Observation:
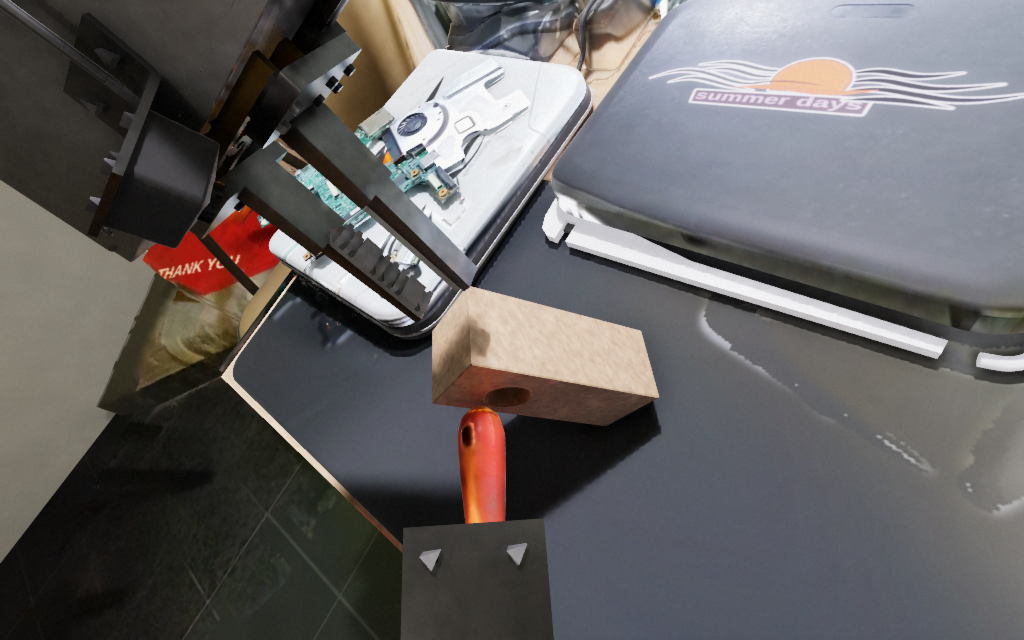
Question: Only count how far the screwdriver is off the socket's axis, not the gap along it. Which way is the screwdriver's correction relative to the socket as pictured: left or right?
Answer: Right
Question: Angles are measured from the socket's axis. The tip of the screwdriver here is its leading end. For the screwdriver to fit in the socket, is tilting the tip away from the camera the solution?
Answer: Yes
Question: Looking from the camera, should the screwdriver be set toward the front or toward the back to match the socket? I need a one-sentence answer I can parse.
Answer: It should be set toward the back.
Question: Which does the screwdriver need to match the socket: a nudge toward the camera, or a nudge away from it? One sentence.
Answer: It needs a nudge away from the camera.
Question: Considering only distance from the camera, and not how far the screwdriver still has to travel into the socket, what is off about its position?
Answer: It is too close to the camera
